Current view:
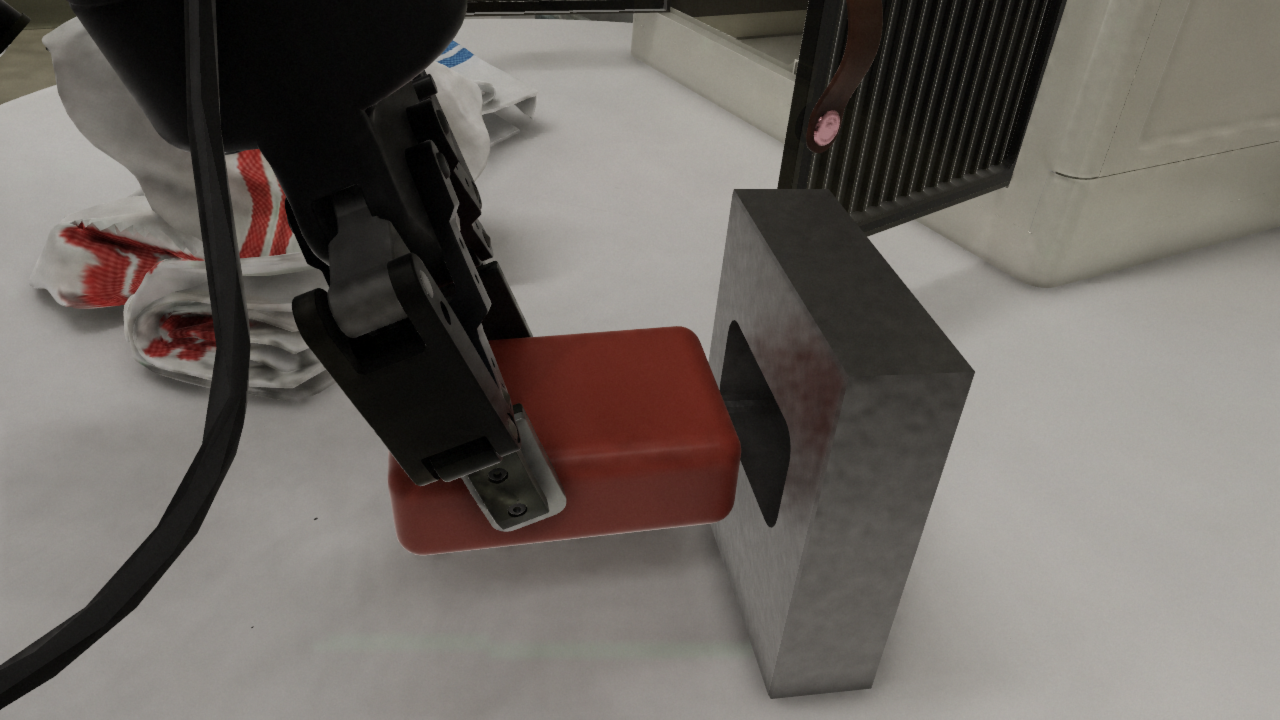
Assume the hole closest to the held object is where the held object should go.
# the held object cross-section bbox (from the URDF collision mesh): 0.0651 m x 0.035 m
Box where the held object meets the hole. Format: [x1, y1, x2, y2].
[550, 180, 1000, 630]
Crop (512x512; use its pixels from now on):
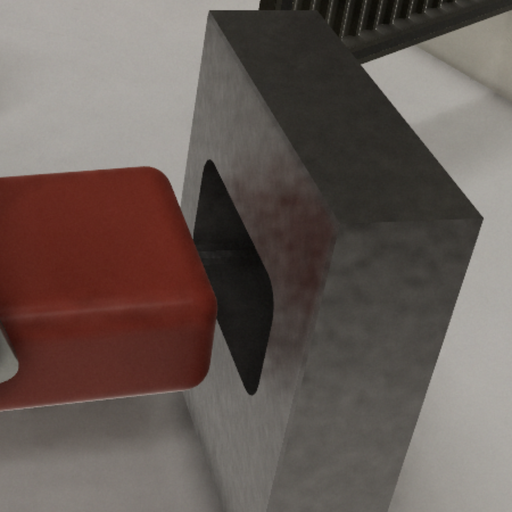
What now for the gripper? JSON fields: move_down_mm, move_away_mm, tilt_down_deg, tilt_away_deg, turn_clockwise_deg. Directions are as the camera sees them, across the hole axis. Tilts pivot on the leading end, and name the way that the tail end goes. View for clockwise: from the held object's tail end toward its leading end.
{"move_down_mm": 0.7, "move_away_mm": -3.6, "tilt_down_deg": -3, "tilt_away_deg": -2, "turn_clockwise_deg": -3}
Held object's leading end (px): (189, 270)
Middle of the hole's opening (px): (228, 271)
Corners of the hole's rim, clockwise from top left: (206, 148), (278, 294), (253, 409), (190, 253)
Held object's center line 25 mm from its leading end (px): (101, 279)
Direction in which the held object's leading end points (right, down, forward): [0.98, -0.08, 0.17]
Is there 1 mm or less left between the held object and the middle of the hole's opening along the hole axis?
No
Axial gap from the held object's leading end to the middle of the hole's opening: 10 mm
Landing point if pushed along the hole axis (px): (224, 269)
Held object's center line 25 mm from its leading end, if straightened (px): (101, 274)
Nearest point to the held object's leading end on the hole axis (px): (193, 273)
